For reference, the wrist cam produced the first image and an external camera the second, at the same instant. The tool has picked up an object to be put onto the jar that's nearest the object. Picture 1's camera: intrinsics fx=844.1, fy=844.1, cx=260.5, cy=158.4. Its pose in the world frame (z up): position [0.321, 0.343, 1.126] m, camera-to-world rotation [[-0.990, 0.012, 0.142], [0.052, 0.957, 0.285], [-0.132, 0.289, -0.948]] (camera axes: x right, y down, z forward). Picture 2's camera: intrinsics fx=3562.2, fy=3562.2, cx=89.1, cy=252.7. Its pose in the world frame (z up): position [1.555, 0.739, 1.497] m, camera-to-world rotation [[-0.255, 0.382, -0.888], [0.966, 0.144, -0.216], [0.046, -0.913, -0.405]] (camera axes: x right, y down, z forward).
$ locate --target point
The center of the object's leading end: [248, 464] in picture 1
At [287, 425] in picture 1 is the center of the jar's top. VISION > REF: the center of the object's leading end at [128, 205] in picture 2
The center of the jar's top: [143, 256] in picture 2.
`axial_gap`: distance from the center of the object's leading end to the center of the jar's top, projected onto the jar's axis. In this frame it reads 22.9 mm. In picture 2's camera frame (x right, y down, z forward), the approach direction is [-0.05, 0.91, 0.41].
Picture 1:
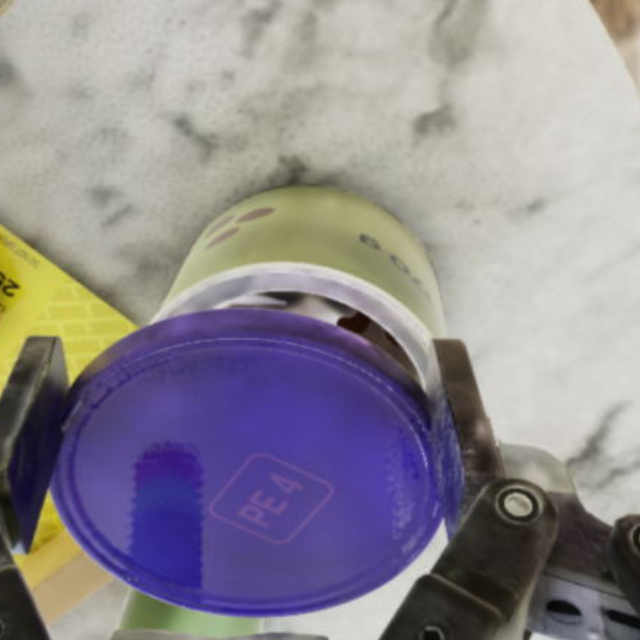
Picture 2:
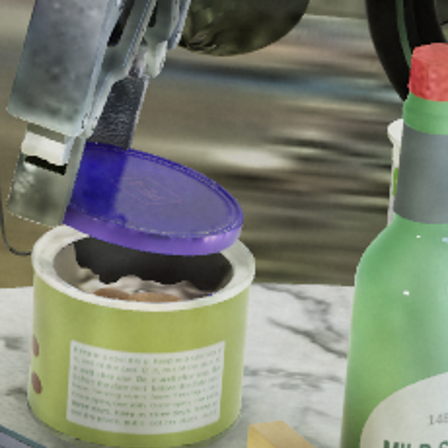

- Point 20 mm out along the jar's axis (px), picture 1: [278, 477]
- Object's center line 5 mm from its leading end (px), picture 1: [247, 482]
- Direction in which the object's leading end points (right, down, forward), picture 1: [0.04, -0.46, 0.89]
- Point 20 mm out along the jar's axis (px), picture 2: [146, 208]
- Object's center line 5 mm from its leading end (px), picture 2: [132, 193]
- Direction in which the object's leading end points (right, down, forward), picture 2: [-0.25, 0.90, 0.36]
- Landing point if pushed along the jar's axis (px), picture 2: [125, 260]
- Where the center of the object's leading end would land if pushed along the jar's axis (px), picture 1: [262, 405]
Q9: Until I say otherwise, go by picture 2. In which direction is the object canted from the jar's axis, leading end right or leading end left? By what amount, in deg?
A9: Left, 12°
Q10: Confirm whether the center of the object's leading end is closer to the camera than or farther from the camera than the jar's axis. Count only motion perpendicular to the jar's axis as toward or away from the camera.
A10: Closer
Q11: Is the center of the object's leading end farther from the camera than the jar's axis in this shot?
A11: No
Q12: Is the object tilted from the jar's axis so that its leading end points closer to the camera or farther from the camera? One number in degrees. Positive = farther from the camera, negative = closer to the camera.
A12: -2
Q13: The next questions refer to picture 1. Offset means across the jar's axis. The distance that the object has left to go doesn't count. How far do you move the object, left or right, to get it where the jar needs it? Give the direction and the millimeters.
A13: 7.1 mm right
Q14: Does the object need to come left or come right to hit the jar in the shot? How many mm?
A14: Right, 7.1 mm
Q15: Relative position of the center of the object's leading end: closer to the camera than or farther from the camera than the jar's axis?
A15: Closer
